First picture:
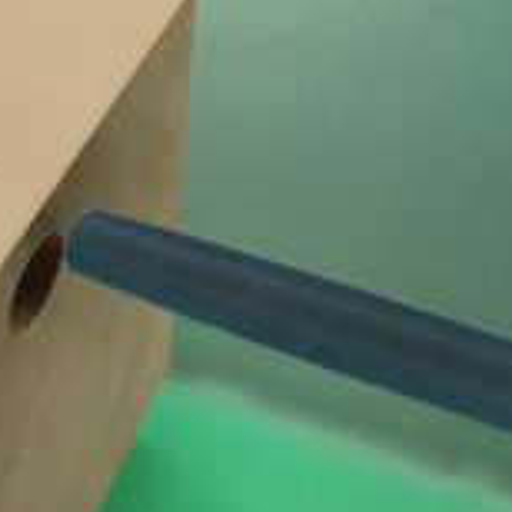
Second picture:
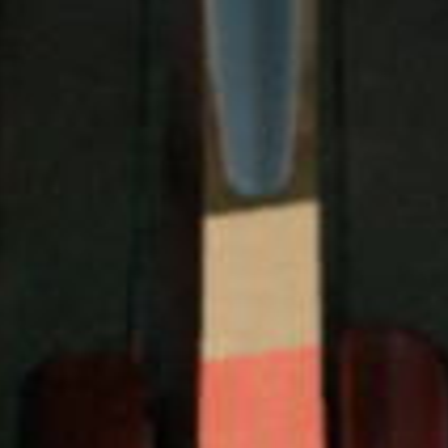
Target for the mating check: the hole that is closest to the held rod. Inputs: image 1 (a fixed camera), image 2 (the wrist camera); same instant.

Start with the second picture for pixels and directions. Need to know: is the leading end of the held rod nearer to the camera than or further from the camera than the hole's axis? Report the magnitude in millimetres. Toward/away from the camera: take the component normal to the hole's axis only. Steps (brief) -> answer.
The second picture: leading end at (258, 174), hole at (259, 118)
The first picture: leading end at (72, 235), hole at (36, 283)
Let g be the gap along the axis, d the offset away from the second picture's camera, and s the offset to the right in the second picture
s ≈ 0.0 mm
In the second picture it looks -4.5 mm out along the axis: 0.47 g + 0.88 d = -4.5
In the first picture it looks 1.0 mm out along the axis: 0.95 g + 0.23 d - 0.19 s = 1.0
Solving: g = 2.6 mm, d = -6.5 mm
Final answer: Nearer, 6.5 mm

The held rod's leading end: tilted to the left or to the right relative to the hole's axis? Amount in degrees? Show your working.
Leading end at (258, 174)
20 mm back along its center line: (254, 47)
If it were straight, that would be at (261, 51)
The difference has a component of 7.1 px to the left
At about 13.34 px/mm, that's 7.1 / 13.34 = 0.5 mm
Its rear end leans asin(0.5 / 20) = 1° that way, so its leading end points to the right
Final answer: Right, 1°

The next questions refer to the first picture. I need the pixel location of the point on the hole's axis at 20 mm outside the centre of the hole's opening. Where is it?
(273, 365)

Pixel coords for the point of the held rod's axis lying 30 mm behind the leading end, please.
(447, 362)

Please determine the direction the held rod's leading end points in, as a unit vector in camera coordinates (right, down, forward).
[-0.95, -0.32, 0.02]

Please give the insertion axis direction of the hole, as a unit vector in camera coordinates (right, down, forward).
[-0.95, -0.31, 0.05]

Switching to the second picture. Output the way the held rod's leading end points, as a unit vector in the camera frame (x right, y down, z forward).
[-0.01, 0.63, 0.77]

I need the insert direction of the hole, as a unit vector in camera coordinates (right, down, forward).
[-0.03, 0.62, 0.78]

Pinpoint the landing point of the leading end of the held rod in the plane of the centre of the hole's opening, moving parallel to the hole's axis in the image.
(257, 189)

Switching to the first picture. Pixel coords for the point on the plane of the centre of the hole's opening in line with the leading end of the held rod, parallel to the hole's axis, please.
(40, 224)

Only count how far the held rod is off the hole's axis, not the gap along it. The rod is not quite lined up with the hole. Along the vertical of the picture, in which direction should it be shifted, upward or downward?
Downward

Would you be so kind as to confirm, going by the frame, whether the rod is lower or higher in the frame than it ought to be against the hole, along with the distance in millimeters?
Higher, 4.2 mm
